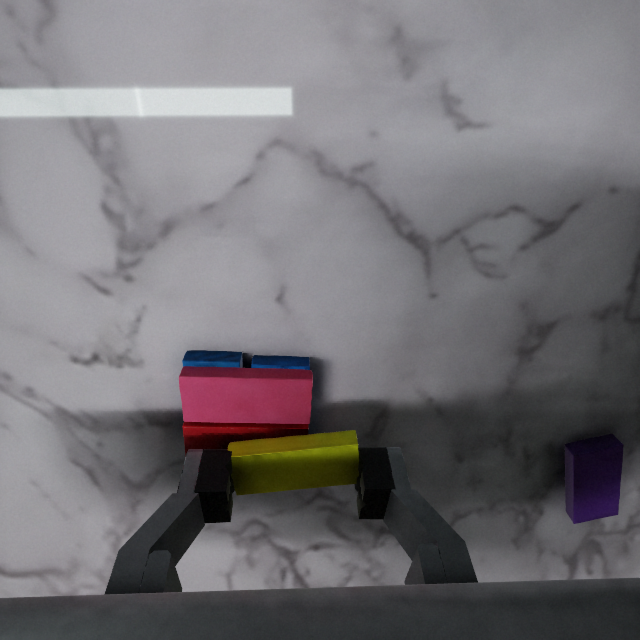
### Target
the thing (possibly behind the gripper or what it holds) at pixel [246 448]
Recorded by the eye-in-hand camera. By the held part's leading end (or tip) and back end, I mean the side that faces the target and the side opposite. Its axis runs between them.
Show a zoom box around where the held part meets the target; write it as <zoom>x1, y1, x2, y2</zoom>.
<zoom>90, 250, 430, 590</zoom>
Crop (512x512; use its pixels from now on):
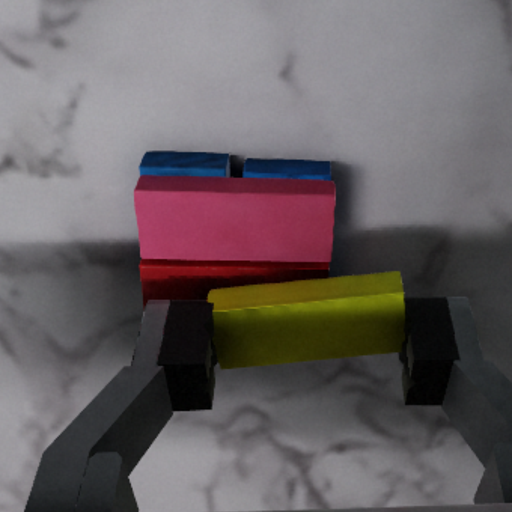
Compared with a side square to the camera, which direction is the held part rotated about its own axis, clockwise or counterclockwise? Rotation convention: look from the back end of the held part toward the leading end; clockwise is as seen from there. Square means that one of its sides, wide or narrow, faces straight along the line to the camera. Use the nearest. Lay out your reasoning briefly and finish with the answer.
Across its leading end, its midline runs from [215, 317] to [402, 299]
Square to the camera, that would run from [214, 311] to [401, 306]
So it's rolled about 6° counterclockwise
Final answer: Counterclockwise
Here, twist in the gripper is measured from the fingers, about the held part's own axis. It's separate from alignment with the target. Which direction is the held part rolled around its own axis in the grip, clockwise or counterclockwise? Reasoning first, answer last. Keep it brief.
Across its leading end, its midline runs from [215, 317] to [402, 299]
Square in the fingers, that would run from [214, 309] to [401, 307]
So it's rolled about 7° counterclockwise
Final answer: Counterclockwise
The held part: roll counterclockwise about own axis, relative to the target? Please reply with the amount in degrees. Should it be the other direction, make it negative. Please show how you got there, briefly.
Across its leading end, its midline runs from [215, 317] to [402, 299]
Matched to the target, that would run from [214, 308] to [401, 308]
So it's rolled about 8° counterclockwise
Final answer: 8
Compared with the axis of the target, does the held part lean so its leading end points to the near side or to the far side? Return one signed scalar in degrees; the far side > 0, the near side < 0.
-4
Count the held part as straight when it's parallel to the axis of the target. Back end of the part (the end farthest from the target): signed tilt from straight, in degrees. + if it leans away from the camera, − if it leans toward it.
4°
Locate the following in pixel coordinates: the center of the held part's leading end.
[309, 308]
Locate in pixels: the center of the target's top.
[235, 299]
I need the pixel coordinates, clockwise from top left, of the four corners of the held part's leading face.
[207, 288], [400, 269], [403, 327], [223, 345]
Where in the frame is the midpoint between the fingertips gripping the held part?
[309, 309]
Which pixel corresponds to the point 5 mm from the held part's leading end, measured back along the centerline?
[309, 326]
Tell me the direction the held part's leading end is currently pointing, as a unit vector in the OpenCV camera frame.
[-0.06, -0.52, 0.85]
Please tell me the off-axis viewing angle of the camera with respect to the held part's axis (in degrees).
49°
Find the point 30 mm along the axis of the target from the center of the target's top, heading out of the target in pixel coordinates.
[217, 413]
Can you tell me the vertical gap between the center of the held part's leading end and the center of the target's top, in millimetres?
3.3 mm
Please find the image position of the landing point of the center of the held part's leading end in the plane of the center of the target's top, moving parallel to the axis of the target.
[309, 298]
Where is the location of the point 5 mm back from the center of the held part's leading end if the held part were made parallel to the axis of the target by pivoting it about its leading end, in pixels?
[308, 325]
